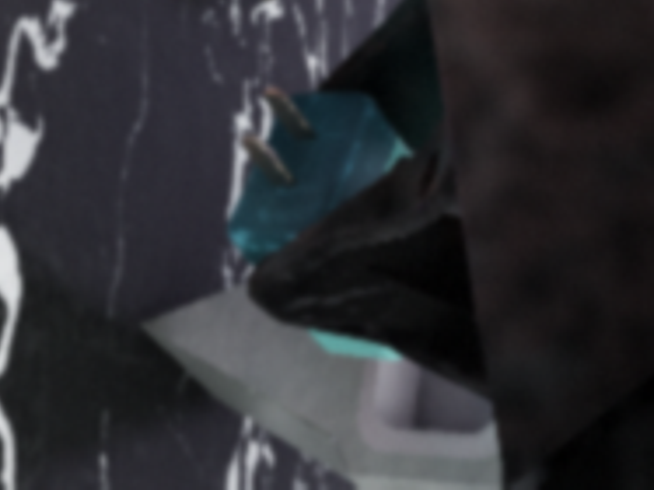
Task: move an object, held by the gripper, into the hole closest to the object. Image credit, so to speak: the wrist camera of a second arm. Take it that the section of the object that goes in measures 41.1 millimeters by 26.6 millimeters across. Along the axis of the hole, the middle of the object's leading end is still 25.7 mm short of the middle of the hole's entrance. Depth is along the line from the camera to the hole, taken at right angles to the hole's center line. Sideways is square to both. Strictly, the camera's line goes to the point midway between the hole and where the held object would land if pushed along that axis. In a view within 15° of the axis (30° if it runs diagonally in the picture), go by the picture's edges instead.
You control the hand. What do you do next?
Swing the object's rear end 11° closer to the camera, pivoting on its leading end. Twist it 9° counterclockwise, as seen from its rear end. Move the object 1.6 mm right and 1.7 mm closer to the camera. Then guide it straight in.
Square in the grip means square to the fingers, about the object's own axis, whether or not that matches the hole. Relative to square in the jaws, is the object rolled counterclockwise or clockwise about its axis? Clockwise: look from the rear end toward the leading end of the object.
Clockwise
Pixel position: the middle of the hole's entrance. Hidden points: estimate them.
(441, 334)
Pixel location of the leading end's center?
(392, 284)
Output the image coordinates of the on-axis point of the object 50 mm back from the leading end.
(285, 147)
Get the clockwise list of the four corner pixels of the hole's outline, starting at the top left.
(394, 245), (509, 246), (494, 436), (370, 427)
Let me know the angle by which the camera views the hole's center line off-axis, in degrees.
32°
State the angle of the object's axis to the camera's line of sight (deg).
46°
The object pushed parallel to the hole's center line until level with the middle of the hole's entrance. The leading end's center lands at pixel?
(432, 334)
